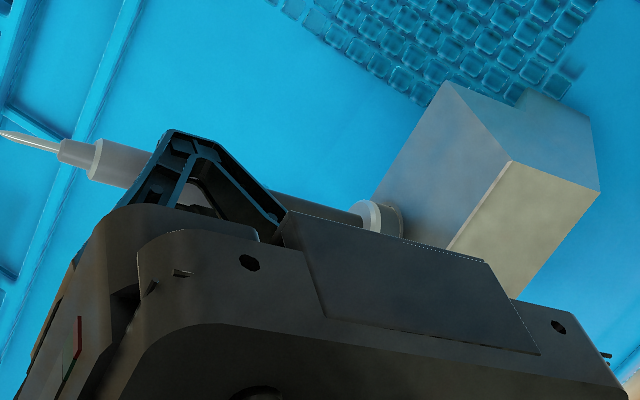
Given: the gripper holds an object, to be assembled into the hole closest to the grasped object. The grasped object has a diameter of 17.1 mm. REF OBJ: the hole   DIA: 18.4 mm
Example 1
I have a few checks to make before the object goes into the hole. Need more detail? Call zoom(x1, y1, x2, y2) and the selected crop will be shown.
zoom(330, 170, 450, 290)
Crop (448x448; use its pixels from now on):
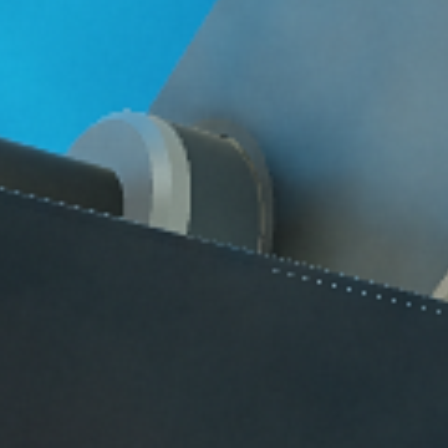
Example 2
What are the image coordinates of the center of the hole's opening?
(186,256)
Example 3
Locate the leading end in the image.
(196,254)
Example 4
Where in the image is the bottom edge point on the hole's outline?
(153,380)
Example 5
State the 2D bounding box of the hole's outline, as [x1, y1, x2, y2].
[115, 133, 263, 381]
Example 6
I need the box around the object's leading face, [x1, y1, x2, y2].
[129, 137, 267, 372]
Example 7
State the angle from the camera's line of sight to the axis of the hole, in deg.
57.6°
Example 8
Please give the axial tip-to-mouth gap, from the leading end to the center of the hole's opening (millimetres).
1.4 mm
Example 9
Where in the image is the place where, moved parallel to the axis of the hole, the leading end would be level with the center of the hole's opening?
(212,258)
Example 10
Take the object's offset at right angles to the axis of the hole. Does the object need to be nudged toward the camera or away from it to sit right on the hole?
Away from it
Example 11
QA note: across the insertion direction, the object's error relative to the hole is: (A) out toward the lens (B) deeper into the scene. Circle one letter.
A
